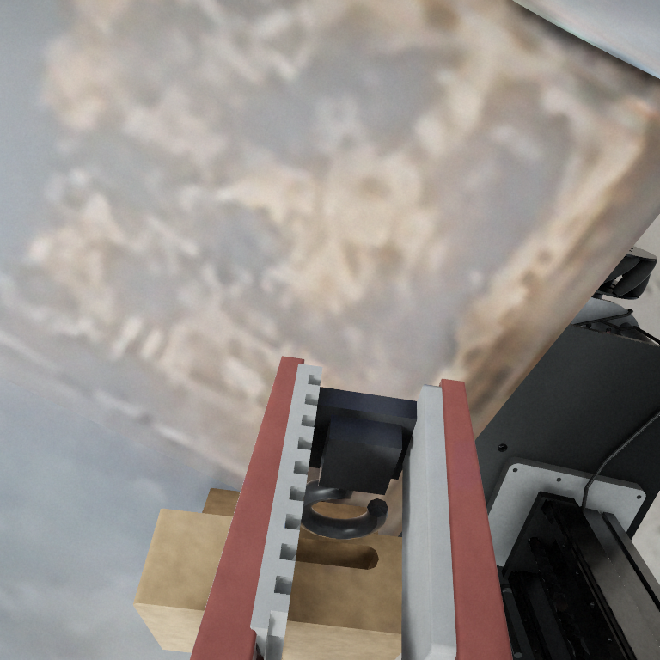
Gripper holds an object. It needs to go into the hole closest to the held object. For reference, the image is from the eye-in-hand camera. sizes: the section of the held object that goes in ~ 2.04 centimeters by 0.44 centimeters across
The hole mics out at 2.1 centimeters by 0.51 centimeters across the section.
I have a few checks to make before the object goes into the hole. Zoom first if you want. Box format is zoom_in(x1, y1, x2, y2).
zoom_in(220, 380, 490, 650)
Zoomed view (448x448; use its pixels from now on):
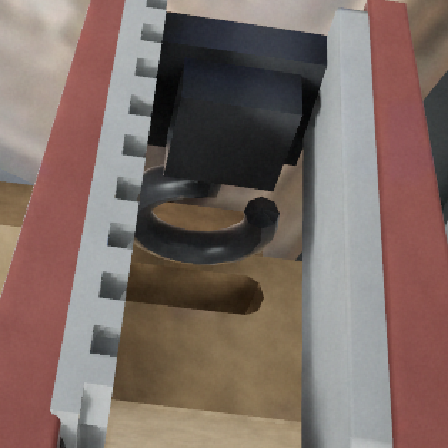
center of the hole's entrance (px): [184, 287]
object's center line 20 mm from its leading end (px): [210, 172]
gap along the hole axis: 2.3 mm
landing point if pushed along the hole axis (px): [184, 261]
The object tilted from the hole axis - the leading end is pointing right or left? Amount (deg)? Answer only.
1° left
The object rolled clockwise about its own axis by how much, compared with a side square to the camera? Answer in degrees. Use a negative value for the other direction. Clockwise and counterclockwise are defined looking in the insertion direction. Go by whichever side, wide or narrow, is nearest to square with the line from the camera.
-11
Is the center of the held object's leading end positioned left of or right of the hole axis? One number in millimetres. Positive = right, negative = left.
-0.9
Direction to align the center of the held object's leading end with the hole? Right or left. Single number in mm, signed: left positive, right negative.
-0.9
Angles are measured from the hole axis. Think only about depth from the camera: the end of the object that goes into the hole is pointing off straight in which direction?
Toward the camera
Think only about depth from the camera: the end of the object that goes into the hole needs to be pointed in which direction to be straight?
Away from the camera
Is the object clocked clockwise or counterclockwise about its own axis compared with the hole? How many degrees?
0°
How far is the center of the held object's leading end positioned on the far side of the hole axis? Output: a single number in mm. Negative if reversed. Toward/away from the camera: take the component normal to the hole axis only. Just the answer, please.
3.3
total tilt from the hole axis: 8°
